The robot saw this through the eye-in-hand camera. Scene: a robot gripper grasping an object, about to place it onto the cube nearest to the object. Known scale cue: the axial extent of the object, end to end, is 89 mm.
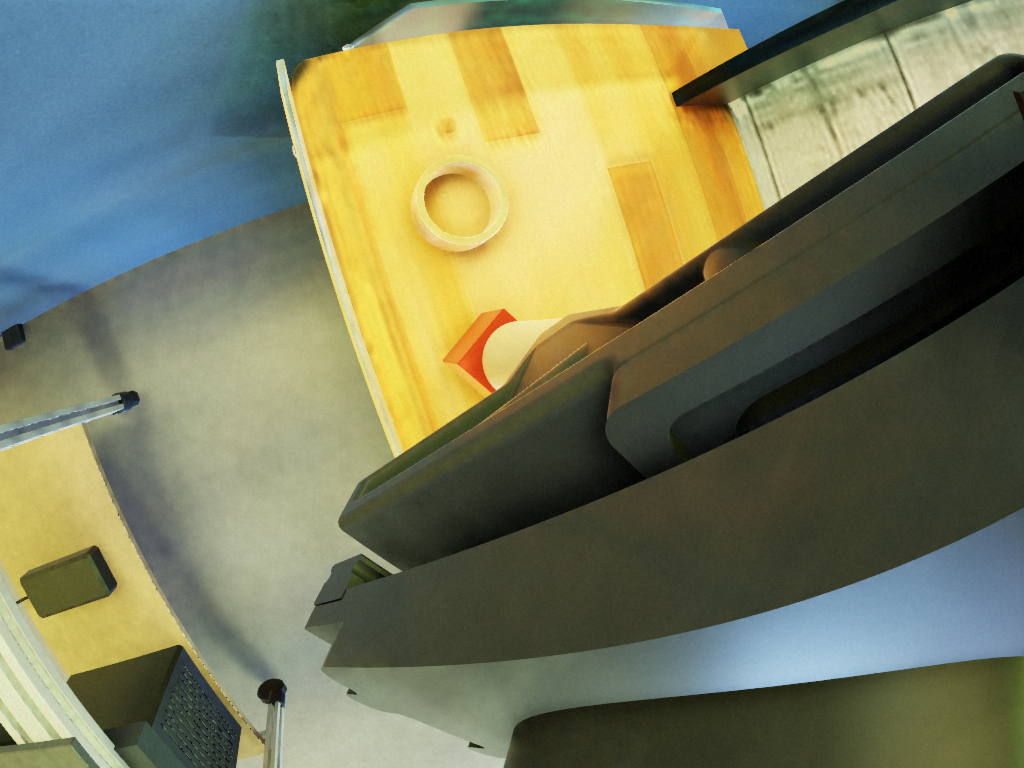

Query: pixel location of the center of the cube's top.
[508, 359]
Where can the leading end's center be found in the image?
[518, 359]
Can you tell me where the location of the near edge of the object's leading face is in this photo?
[481, 356]
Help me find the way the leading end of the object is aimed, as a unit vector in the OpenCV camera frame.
[-0.34, -0.09, 0.94]
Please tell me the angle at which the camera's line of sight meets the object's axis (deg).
21°
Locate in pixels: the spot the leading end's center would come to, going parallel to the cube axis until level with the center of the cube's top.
[516, 359]
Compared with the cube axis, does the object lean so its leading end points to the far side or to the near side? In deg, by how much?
0°
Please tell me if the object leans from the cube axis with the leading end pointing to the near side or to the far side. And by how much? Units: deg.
0°
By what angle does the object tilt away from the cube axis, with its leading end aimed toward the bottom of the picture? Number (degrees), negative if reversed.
-1
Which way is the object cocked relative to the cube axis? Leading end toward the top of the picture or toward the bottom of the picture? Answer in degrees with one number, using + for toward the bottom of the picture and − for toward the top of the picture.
-1
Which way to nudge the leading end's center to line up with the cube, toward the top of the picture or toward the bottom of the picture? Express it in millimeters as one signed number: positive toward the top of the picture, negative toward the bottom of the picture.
0
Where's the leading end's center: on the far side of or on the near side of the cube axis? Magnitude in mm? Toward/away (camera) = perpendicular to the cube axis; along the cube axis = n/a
far side, 3 mm
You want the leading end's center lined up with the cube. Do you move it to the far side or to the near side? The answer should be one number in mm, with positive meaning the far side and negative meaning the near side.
-3
